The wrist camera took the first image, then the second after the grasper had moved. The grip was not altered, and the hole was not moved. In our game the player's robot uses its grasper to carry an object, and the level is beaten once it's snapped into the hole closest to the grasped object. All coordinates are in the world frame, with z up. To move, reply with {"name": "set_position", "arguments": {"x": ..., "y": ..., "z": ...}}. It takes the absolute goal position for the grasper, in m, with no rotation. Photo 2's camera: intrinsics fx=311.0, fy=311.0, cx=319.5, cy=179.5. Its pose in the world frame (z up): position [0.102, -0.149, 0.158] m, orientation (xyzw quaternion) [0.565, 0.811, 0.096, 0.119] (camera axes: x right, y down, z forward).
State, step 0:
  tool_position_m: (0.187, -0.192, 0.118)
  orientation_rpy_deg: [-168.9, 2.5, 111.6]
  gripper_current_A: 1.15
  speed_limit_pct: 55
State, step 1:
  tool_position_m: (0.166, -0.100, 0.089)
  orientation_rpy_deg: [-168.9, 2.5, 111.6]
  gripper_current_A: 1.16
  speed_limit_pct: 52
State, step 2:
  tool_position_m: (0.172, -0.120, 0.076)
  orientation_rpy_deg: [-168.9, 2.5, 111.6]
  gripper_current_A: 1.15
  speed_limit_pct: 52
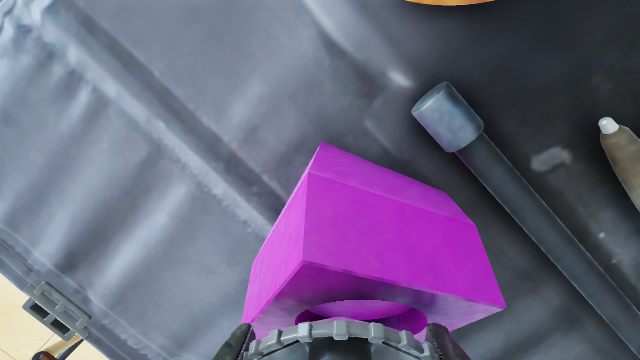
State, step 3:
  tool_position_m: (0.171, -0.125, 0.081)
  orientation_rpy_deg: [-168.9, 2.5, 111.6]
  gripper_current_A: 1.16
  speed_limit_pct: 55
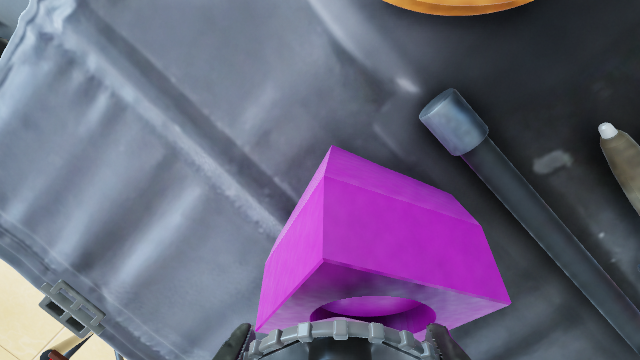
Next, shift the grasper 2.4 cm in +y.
{"name": "set_position", "arguments": {"x": 0.171, "y": -0.101, "z": 0.081}}
